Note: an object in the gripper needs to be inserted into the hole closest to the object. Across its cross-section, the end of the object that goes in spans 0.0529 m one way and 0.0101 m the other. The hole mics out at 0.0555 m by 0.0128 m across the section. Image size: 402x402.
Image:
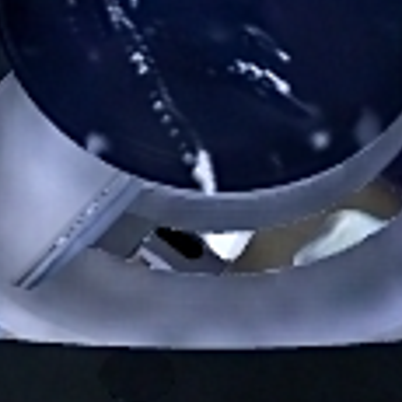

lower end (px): (185, 212)
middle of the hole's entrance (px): (151, 211)
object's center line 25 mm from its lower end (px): (187, 198)
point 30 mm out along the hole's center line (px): (149, 197)
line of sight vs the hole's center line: 10°
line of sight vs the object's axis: 12°
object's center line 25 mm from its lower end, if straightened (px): (186, 199)
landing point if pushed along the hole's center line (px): (185, 221)
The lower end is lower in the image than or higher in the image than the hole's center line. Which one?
lower
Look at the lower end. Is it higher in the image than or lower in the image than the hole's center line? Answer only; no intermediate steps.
lower
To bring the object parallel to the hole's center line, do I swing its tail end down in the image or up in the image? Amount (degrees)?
1° down
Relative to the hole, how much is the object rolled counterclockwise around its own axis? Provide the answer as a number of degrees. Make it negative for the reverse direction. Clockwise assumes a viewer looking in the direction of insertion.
-2
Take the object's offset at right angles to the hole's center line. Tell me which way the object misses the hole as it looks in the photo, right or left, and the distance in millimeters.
Right, 13.8 millimeters
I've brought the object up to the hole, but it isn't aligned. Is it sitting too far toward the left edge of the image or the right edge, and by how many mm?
The right edge, 13.8 mm
